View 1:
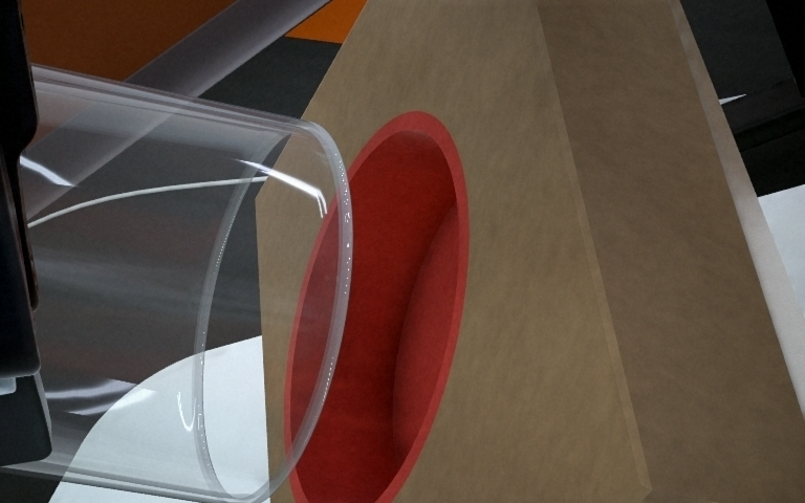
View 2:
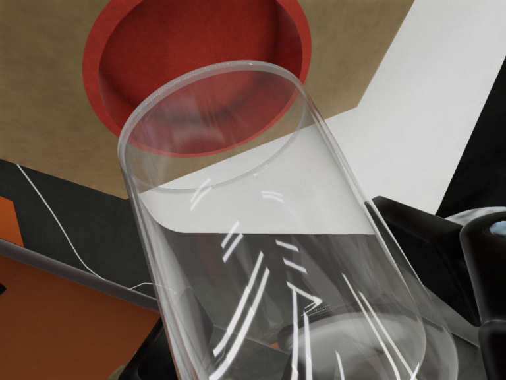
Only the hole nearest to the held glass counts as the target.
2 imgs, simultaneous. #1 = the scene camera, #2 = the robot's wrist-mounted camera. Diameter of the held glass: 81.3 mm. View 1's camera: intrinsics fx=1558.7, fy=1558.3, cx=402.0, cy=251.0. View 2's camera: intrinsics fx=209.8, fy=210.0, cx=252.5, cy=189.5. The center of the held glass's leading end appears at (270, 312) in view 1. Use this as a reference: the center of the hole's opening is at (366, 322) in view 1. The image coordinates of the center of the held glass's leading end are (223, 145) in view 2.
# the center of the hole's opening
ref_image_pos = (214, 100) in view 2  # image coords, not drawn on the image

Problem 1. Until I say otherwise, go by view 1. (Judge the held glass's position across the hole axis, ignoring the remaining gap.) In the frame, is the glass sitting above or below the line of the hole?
Below
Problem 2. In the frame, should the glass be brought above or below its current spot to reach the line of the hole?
Above
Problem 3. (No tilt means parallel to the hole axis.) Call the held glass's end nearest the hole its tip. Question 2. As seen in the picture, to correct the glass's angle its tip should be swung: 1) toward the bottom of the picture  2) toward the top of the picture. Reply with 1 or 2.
1
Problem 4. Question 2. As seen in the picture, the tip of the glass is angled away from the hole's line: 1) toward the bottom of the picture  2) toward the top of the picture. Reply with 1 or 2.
2
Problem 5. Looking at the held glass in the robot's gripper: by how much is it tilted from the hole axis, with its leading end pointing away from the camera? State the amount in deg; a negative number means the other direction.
2
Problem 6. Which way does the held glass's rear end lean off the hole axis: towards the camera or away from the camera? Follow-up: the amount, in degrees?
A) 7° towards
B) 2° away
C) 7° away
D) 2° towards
D
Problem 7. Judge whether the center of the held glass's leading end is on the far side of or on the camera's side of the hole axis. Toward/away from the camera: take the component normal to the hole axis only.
Far side
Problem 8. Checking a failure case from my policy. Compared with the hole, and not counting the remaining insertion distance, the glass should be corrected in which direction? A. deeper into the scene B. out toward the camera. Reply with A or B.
B
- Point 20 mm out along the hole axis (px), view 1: (277, 303)
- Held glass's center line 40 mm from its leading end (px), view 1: (83, 279)
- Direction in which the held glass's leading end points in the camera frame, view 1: [0.89, 0.18, 0.42]
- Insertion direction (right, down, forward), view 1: [0.90, 0.22, 0.38]
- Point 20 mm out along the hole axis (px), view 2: (228, 137)
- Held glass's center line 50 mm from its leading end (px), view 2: (269, 252)
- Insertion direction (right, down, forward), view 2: [-0.35, -0.89, 0.30]
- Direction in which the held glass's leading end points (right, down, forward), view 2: [-0.39, -0.87, 0.30]
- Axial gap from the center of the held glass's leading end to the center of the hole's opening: 18 mm
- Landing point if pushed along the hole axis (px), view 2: (211, 114)
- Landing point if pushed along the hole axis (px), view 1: (349, 329)
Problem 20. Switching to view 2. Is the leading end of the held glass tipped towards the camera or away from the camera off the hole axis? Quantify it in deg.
Away, 1°
